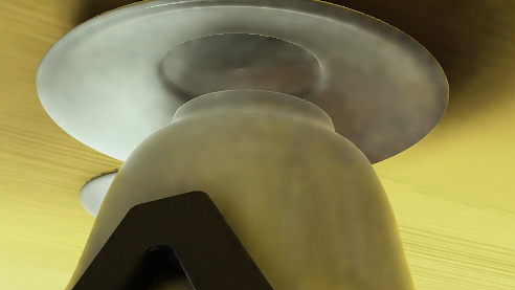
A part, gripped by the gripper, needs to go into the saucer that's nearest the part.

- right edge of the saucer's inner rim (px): [428, 118]
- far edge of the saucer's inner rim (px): [237, 178]
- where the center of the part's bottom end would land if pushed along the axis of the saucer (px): [253, 113]
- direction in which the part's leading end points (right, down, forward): [0.08, -0.94, 0.32]
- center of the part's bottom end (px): [252, 124]
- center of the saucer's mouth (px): [239, 111]
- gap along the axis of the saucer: 2.6 mm
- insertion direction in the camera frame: [0.06, -0.94, 0.34]

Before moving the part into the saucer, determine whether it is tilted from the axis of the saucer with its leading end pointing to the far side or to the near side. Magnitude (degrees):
near side, 1°
